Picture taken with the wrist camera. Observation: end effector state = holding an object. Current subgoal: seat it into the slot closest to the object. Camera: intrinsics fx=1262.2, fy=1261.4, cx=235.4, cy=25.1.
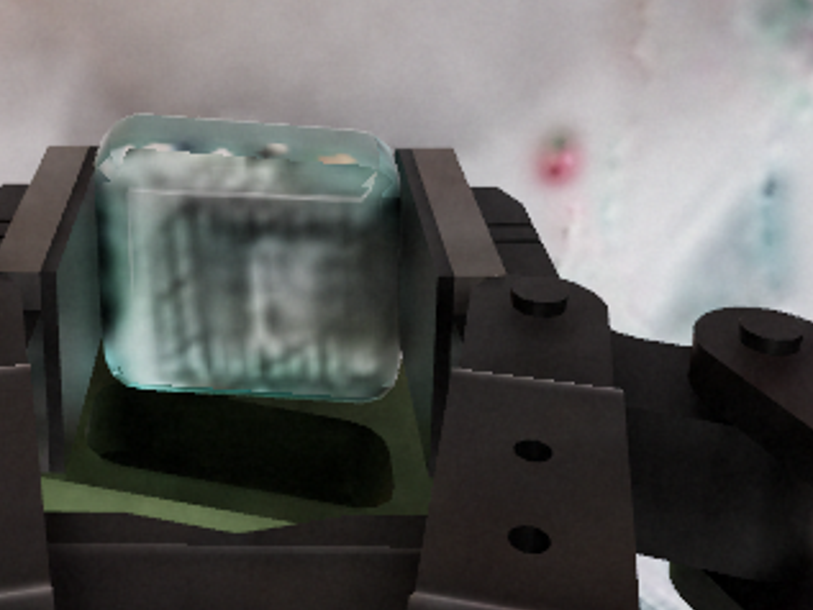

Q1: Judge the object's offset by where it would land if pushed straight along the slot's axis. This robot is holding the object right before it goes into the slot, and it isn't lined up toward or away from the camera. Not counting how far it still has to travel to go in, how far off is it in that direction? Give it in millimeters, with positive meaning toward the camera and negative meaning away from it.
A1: -4.2 mm
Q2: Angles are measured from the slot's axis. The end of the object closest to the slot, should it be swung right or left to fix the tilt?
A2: It should be swung left.
